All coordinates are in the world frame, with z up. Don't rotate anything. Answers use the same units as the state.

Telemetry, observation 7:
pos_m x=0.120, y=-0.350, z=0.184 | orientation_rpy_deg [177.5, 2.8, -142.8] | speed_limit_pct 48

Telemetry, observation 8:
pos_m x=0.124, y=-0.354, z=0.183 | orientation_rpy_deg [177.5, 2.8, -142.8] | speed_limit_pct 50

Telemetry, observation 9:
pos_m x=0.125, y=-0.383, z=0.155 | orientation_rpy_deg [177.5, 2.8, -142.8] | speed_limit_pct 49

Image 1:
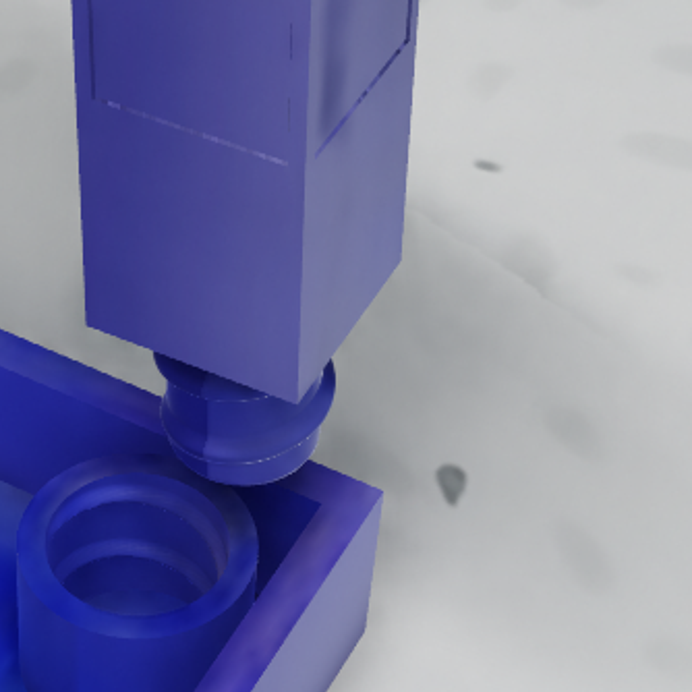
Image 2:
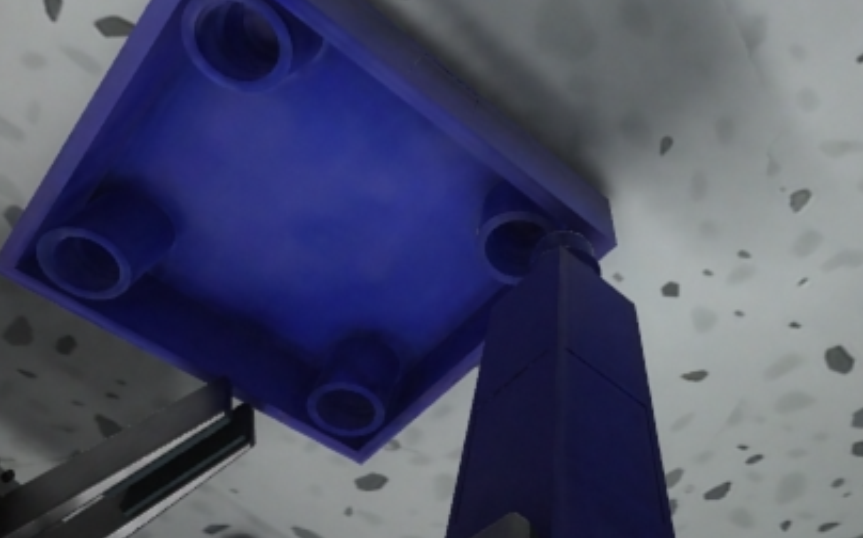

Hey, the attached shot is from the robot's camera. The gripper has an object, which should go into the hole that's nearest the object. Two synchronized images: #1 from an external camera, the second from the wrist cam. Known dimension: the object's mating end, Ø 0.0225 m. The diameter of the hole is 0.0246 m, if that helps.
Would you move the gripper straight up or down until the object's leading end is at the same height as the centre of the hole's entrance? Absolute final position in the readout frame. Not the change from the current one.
x=0.125, y=-0.383, z=0.143
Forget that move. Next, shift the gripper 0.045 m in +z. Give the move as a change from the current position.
x=0.000, y=0.000, z=0.045
